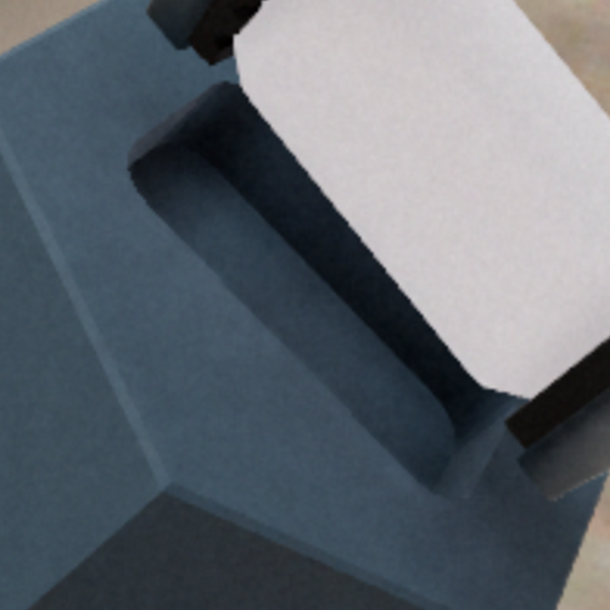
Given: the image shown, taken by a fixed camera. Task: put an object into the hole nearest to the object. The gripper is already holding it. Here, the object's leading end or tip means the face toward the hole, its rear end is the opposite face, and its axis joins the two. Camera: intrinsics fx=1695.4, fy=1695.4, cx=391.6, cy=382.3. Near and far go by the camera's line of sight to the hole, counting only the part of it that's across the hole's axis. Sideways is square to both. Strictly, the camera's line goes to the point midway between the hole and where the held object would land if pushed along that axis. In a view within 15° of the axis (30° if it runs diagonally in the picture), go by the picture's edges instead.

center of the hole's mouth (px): (339, 281)
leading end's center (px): (410, 211)
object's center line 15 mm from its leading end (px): (527, 101)
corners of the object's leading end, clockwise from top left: (211, 66), (340, 37), (586, 341), (490, 414)
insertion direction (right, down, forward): [-0.66, 0.55, 0.51]
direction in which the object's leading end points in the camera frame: [-0.65, 0.56, 0.52]
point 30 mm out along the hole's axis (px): (569, 73)
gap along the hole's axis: 12 mm
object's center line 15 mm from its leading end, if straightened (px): (529, 103)
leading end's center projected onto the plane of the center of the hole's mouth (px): (325, 288)

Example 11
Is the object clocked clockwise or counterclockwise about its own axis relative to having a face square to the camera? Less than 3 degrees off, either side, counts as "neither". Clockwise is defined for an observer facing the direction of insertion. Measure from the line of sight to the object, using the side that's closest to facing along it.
clockwise

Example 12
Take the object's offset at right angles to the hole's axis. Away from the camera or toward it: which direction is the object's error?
Toward the camera.

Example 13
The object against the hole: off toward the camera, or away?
toward the camera

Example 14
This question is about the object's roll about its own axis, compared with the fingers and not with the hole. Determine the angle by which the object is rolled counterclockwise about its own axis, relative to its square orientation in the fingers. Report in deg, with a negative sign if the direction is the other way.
-1

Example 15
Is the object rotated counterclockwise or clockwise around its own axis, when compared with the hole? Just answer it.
clockwise

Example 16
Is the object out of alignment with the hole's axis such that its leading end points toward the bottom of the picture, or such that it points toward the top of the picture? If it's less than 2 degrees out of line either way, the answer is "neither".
neither

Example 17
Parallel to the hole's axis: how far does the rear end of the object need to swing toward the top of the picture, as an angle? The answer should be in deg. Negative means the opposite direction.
-1

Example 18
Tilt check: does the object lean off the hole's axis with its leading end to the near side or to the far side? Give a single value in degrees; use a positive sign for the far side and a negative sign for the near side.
0
